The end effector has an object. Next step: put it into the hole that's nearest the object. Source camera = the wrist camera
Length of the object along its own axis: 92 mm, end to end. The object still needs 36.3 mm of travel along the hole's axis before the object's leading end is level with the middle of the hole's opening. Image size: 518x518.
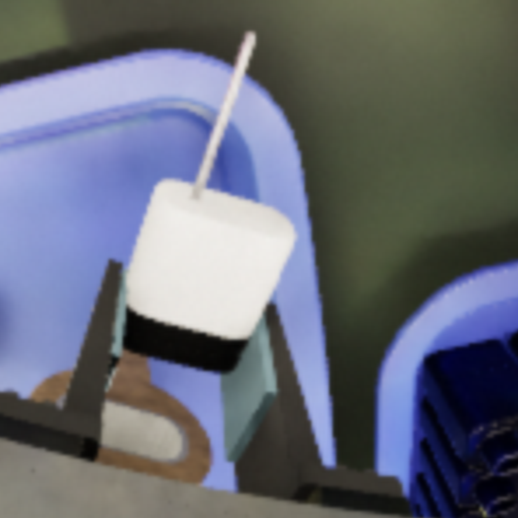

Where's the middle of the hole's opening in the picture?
[122, 427]
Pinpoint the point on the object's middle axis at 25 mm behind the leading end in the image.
[201, 274]
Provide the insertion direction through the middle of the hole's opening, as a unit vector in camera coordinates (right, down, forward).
[-0.30, 0.89, 0.33]
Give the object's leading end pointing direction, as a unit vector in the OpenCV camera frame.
[-0.26, 0.87, 0.42]
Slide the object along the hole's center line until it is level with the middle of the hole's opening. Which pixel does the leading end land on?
[134, 432]
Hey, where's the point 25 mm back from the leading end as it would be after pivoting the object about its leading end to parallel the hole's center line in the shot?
[204, 271]
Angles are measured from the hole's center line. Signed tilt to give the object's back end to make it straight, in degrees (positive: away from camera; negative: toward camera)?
+6°
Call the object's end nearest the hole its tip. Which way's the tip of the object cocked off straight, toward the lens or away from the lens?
Away
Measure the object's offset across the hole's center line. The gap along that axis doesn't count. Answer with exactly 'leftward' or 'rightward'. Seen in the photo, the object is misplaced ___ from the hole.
rightward
